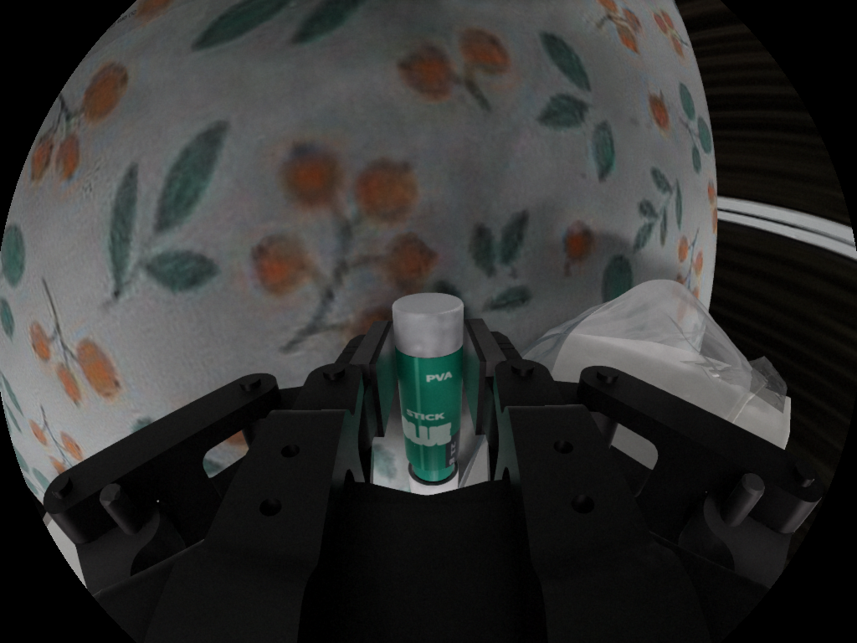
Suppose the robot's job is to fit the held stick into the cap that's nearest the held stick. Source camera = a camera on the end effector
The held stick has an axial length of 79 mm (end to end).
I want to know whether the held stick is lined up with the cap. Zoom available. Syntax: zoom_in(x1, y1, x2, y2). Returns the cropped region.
zoom_in(340, 340, 550, 550)
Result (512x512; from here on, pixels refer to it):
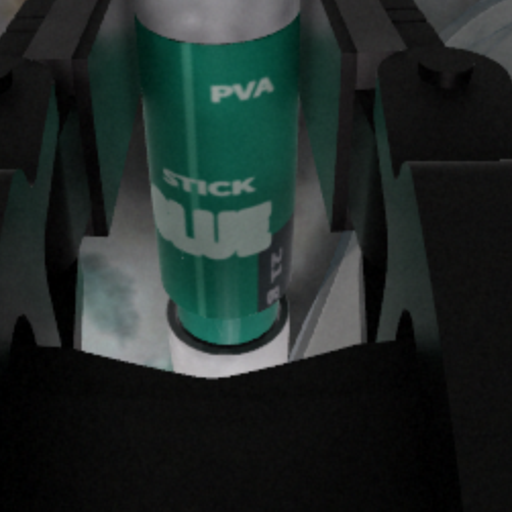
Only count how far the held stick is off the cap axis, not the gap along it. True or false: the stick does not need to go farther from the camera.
False
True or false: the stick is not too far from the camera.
True
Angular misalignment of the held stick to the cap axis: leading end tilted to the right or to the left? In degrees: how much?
0°
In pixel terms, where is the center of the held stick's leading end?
[227, 306]
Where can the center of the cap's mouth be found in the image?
[227, 308]
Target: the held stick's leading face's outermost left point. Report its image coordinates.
[176, 308]
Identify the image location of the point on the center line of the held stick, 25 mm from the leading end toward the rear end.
[224, 212]
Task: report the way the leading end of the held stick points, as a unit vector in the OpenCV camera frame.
[0.03, 0.93, 0.37]
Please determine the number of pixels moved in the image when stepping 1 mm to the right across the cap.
5.1
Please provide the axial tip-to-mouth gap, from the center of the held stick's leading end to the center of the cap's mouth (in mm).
3 mm
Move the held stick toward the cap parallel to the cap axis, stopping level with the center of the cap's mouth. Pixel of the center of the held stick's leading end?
[228, 315]
